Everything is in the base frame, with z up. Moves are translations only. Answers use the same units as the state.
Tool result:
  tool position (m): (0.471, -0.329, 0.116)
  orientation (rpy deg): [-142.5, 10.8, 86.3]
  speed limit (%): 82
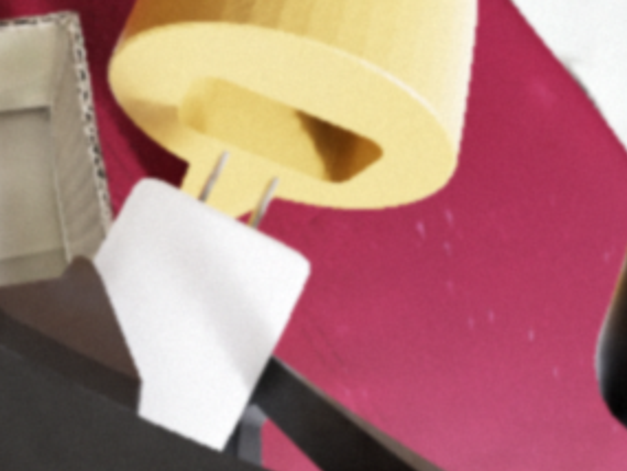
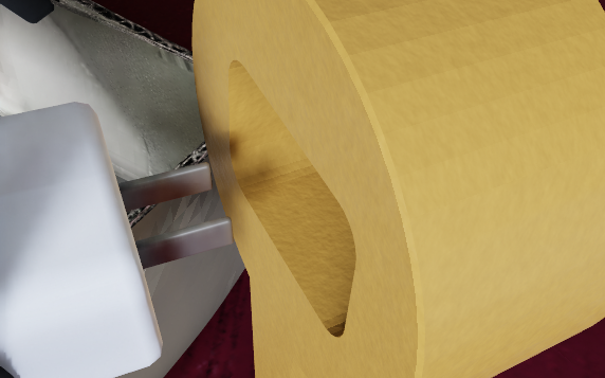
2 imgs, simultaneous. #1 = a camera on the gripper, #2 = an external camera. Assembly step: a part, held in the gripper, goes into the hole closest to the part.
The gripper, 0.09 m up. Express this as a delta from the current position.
(0.000, 0.000, 0.090)
